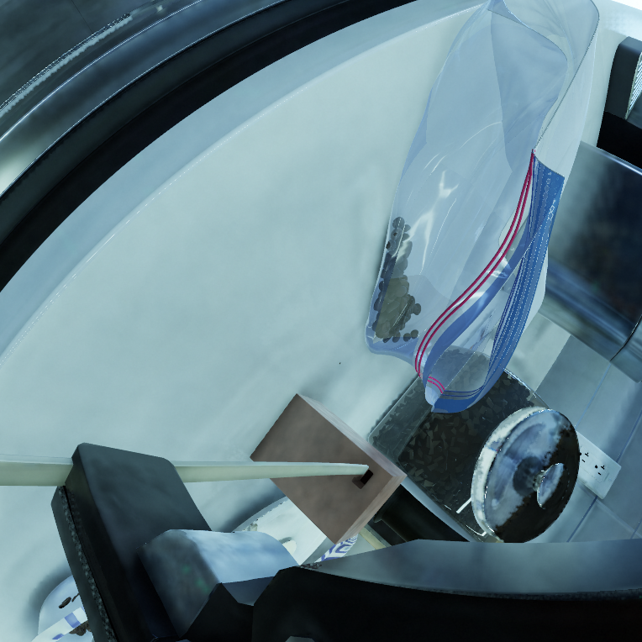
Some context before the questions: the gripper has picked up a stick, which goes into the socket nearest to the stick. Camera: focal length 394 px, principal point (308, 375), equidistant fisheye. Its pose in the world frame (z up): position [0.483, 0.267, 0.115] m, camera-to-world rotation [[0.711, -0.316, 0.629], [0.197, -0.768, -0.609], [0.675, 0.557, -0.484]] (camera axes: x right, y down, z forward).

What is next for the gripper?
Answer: Roll the stick 2 degrees clockwise, as seen from its tail end. Shift the stick 4.2 mm toward the bottom of the picture and 3.1 mm further from the camera. Then guide it straight in.

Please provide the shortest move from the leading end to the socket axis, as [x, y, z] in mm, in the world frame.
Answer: [-3.2, -4.1, 0.5]

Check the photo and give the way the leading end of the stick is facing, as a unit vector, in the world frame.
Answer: [0.80, -0.60, -0.03]

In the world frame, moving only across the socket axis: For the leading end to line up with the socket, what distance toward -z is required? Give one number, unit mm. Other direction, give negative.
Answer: -0.5

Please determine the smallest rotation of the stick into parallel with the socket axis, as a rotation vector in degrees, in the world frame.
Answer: [-1, -1, -1]

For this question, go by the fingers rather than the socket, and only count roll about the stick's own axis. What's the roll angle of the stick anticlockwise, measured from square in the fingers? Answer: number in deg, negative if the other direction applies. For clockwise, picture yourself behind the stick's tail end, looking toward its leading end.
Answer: 3
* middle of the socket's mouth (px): (362, 477)
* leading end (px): (365, 469)
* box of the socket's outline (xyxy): [351, 465, 373, 489]
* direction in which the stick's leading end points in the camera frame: [0.44, 0.19, 0.88]
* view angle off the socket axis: 18 degrees
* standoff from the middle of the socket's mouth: 4.1 mm
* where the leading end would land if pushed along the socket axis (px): (367, 469)
